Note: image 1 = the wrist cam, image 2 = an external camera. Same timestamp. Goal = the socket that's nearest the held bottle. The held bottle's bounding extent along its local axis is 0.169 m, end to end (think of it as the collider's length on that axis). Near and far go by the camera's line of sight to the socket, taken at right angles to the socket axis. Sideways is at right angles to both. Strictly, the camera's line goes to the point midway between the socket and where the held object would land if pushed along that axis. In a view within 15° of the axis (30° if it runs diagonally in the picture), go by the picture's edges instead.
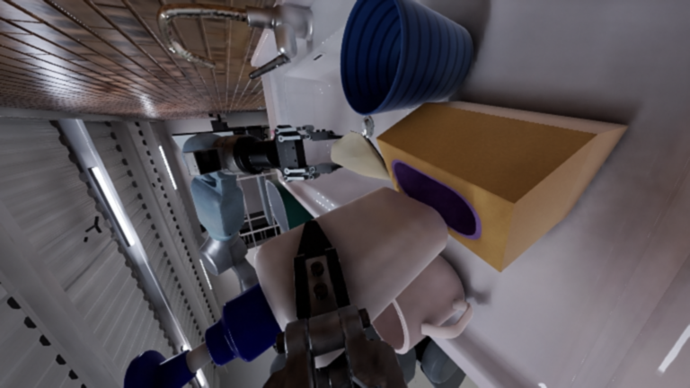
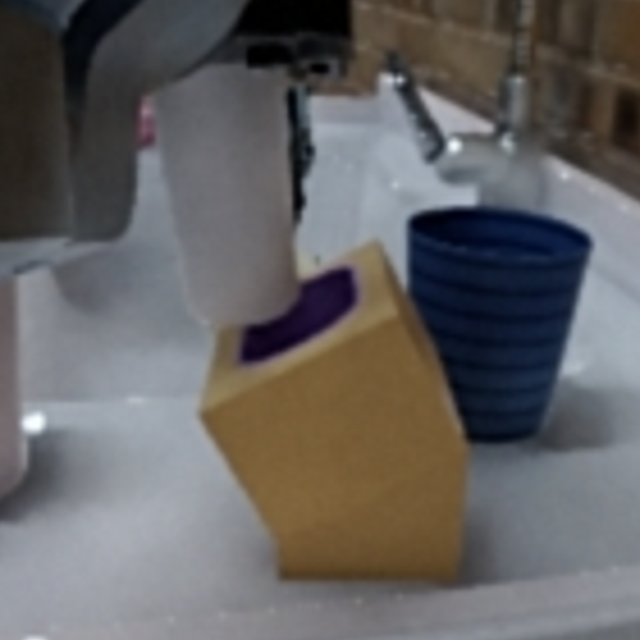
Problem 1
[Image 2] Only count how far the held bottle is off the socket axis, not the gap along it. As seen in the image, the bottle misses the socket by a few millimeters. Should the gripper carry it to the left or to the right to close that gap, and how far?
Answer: To the right, 12.8 mm
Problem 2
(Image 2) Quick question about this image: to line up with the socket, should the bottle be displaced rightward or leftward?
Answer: It should be displaced rightward.
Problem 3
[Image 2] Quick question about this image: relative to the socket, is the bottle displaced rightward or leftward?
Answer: It's displaced leftward.
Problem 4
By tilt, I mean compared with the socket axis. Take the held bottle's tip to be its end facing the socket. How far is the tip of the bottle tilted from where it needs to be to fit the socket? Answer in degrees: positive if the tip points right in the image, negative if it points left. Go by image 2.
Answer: -19°
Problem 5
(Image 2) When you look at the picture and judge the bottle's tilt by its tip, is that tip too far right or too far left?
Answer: The tip is too far left.
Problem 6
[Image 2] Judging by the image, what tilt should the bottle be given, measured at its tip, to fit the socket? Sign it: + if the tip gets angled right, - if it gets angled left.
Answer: 19°
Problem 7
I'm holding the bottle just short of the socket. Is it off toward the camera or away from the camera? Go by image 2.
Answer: It's off away from the camera.
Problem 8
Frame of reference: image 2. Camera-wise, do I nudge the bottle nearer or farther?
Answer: nearer
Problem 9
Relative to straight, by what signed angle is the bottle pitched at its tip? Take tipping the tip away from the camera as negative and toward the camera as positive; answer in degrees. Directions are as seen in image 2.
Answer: -15°
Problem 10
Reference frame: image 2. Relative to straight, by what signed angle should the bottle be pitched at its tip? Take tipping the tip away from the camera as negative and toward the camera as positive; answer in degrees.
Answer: +15°
